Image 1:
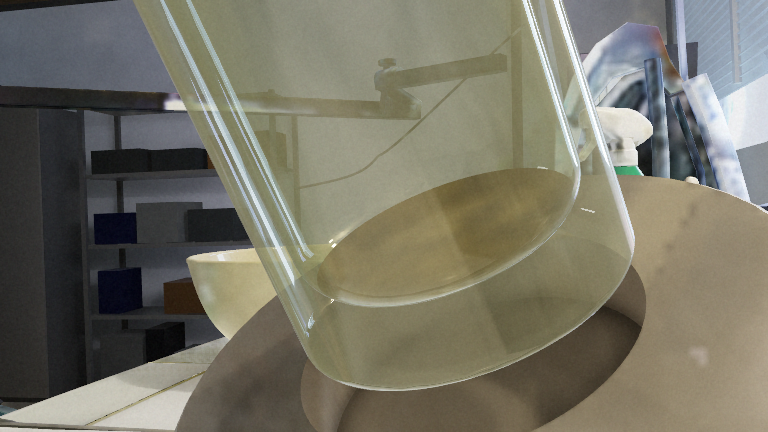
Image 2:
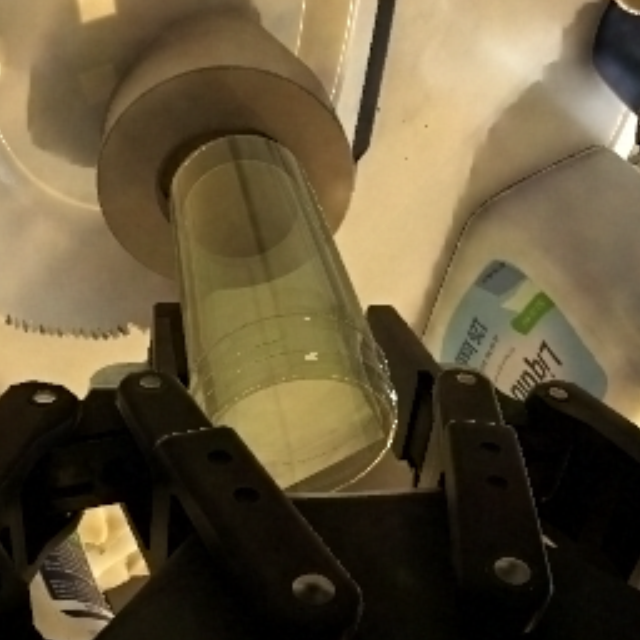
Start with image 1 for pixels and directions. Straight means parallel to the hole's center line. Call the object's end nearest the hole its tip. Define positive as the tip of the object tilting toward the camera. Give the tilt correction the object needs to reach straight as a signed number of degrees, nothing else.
-4

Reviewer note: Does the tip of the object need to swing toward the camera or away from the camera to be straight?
The tip needs to swing 4° away from the camera.

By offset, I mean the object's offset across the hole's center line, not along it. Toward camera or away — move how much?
3.3 mm toward the camera.

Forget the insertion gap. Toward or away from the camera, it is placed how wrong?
Too far away from the camera

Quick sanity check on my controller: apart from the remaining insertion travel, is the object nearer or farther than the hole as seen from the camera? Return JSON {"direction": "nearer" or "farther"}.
{"direction": "farther"}

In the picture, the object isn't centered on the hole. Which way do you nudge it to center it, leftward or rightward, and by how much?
Leftward, 2.1 mm

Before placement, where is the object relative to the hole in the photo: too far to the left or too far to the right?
It's too far to the right.

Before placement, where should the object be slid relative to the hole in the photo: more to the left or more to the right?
It should be slid more to the left.
